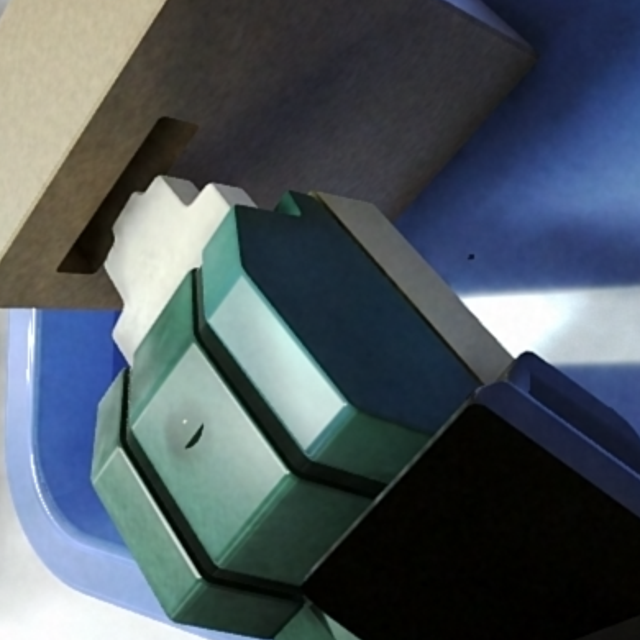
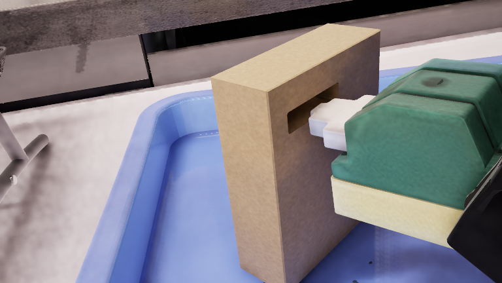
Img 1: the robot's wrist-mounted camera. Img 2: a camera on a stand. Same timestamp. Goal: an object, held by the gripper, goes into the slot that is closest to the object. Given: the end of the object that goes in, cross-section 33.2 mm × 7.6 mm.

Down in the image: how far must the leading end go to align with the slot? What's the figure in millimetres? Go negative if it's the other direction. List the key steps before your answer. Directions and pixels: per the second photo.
Leading end at (316, 114), slot at (314, 107)
Gap along the axis ≈ 1.3 mm
Pushed straight in, it lands at (313, 114)
Its miss has a component of 7.2 px down in the image
Scale that way ≈ 2.48 px/mm
Offset = 7.2 / 2.48 = 2.9 mm
Answer: -2.9

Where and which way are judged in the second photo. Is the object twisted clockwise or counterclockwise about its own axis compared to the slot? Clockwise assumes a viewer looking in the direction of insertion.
counterclockwise

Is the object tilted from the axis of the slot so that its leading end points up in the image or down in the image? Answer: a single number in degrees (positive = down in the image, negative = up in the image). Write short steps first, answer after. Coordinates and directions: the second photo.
Leading end at (316, 114)
50 mm back along its center line: (441, 134)
If it were straight, that would be at (438, 147)
The difference has a component of 13.8 px up in the image
At about 3.0 px/mm, that's 13.8 / 3.0 = 4.6 mm
Its tail end leans asin(4.6 / 50) = 5° that way, so its leading end points down in the image
Answer: 5

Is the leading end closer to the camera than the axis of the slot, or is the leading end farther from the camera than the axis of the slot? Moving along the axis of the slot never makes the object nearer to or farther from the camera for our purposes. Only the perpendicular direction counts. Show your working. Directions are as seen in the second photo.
The second photo: leading end at (316, 114), slot at (314, 107)
The first photo: leading end at (138, 211), slot at (125, 200)
Let g be the gap along the axis, d the offset away from the second photo's camera, and s the offset downward in the second photo
s ≈ 2.9 mm
In the second photo it looks 1.4 mm out along the axis: 0.84 g + 0.54 d = 1.4
In the first photo it looks 0.8 mm across the axis (right is positive): 1.0 d + 0.04 s = 0.8
Solving: g = 1.2 mm, d = 0.7 mm
Answer: farther

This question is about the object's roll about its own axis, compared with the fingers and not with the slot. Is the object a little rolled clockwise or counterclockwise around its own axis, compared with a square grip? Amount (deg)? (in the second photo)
0 degrees
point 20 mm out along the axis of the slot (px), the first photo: (183, 286)
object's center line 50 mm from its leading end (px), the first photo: (293, 434)
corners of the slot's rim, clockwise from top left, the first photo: (160, 115), (200, 125), (94, 274), (54, 272)
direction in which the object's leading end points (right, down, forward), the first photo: [-0.50, -0.68, 0.54]
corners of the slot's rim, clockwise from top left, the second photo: (286, 113), (338, 81), (338, 101), (288, 134)
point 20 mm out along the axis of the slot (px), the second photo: (358, 118)
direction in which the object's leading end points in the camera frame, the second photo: [-0.76, -0.17, 0.63]
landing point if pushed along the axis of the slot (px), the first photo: (134, 206)

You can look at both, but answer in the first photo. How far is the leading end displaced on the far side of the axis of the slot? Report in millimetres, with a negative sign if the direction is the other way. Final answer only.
2.9

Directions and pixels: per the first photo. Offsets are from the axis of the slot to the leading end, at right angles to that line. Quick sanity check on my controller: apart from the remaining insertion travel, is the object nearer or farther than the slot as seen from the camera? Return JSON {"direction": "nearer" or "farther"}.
{"direction": "farther"}

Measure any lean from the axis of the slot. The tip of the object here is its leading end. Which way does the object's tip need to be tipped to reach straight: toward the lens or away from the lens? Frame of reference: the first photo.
Toward the lens, by 5°.

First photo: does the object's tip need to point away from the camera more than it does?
no
